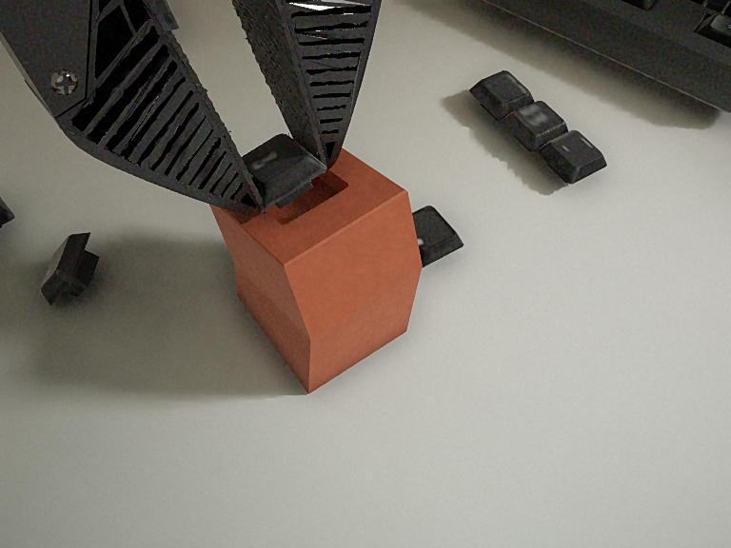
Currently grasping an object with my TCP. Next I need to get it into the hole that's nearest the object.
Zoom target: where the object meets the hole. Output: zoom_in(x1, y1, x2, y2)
zoom_in(200, 90, 400, 290)
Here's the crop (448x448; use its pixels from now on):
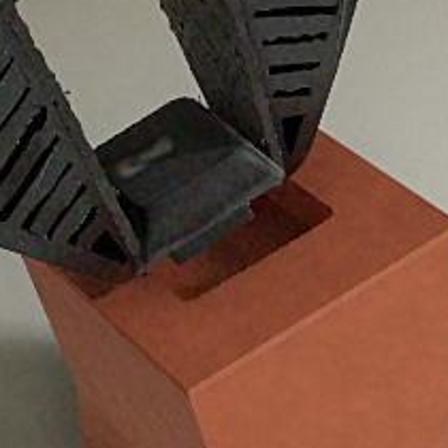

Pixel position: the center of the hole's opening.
(215, 220)

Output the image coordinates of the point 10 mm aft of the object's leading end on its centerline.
(163, 151)

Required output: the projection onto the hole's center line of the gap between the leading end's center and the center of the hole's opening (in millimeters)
1.4 mm

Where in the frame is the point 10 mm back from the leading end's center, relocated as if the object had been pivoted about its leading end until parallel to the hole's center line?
(170, 146)

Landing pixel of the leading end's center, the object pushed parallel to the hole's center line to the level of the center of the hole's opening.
(198, 231)

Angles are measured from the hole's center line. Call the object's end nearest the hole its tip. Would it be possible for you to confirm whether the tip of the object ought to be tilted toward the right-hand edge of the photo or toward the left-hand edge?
It ought to be tilted toward the left-hand edge.

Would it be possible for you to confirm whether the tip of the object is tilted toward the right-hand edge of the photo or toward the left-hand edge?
It is tilted toward the right-hand edge.

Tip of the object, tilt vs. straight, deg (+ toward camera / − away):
-3°

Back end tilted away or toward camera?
toward

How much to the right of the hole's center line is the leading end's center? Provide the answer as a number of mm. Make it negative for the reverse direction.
-2.1

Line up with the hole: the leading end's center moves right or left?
Right

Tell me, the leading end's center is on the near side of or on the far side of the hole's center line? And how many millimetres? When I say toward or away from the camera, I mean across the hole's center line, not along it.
Near side, 1.0 mm

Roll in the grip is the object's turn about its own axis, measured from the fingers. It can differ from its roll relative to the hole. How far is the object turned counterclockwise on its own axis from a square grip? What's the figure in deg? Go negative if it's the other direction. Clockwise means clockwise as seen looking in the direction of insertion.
-1

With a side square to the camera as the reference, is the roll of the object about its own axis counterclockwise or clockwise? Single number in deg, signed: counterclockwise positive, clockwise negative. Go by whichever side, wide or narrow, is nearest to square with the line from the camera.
+14
